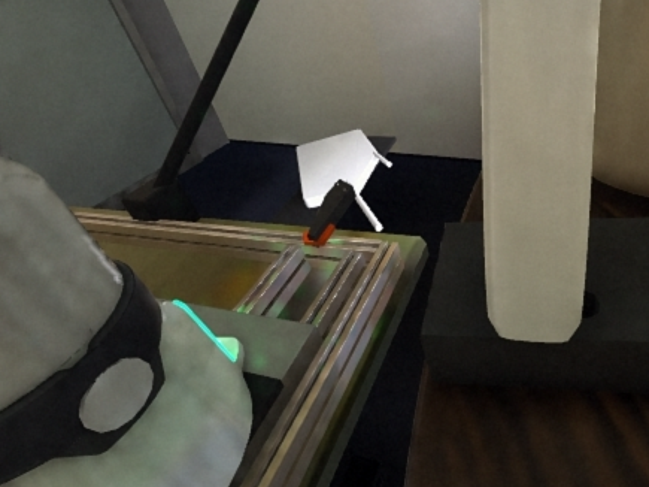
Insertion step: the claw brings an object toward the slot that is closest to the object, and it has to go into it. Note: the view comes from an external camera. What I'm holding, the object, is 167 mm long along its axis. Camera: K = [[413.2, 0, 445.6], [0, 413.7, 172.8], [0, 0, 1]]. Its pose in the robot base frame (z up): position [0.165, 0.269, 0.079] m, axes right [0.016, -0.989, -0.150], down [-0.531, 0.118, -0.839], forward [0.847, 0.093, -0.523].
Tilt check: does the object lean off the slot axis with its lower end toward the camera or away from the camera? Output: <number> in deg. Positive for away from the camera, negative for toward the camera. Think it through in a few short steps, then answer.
If it were straight, the object would be seen about 36° from end-on
It's seen about 33° from end-on
Its top leans 36 - 33 = 3° toward the camera, so its lower end points away from the camera
Answer: 3
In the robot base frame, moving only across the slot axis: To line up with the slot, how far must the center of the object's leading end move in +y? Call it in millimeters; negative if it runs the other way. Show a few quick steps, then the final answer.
Move right ≈ 2.2 mm, along [-0.13, -0.99, 0.00]
Move away from the camera ≈ 8.3 mm, along [0.99, -0.13, 0.00]
y: 2.2 × -0.99 + 8.3 × -0.13 = -3.3 mm
Answer: -3.3
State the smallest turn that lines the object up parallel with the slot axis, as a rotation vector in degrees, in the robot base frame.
[-2, 3, 0]
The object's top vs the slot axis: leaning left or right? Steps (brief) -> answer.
Lower end at [533, 334]
30 mm back along its center line: [535, 198]
If it were straight, that would be at [524, 191]
The difference has a component of 10.5 px right
At about 7.75 px/mm, that's 10.5 / 7.75 = 1.4 mm
Its top leans asin(1.4 / 30) = 3° that way, so its lower end points left
Answer: right
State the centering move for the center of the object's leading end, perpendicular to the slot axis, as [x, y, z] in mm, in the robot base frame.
[8.0, -3.2, 0.0]
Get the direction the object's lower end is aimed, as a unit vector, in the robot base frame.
[0.06, 0.04, -1.00]
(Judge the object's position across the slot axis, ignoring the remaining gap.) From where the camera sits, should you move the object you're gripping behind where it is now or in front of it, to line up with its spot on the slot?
Behind
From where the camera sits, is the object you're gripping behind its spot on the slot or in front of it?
In front
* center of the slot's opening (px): [543, 301]
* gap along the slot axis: 1.4 mm
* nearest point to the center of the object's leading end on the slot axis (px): [543, 296]
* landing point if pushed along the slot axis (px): [533, 340]
